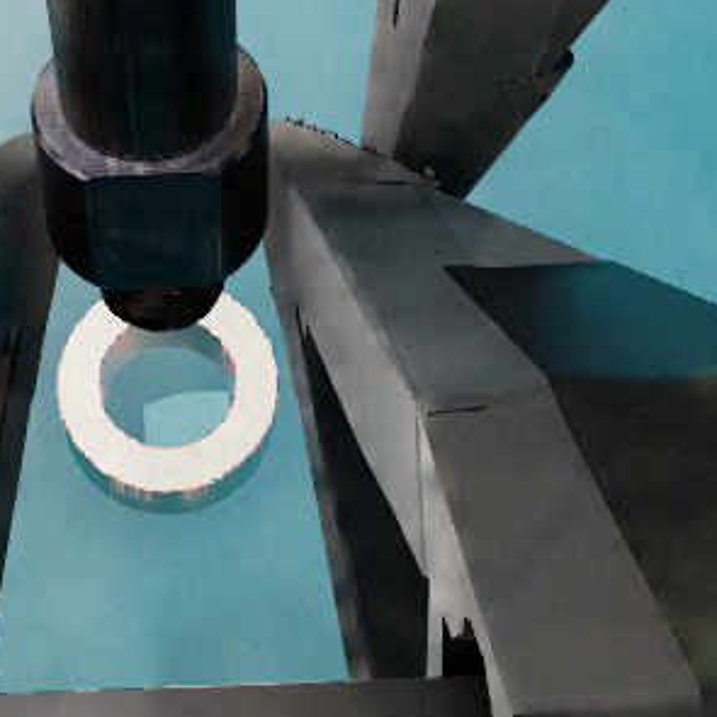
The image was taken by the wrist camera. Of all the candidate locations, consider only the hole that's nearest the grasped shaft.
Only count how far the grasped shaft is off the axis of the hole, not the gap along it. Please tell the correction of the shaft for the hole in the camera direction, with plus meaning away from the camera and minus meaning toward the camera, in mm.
+2.4 mm

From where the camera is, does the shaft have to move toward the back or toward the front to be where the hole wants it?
back

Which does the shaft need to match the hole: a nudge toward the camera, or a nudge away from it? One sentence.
It needs a nudge away from the camera.

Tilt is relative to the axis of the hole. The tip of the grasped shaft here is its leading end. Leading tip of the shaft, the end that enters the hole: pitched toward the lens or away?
Toward the lens

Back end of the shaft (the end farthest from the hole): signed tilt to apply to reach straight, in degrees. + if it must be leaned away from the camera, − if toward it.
-16°
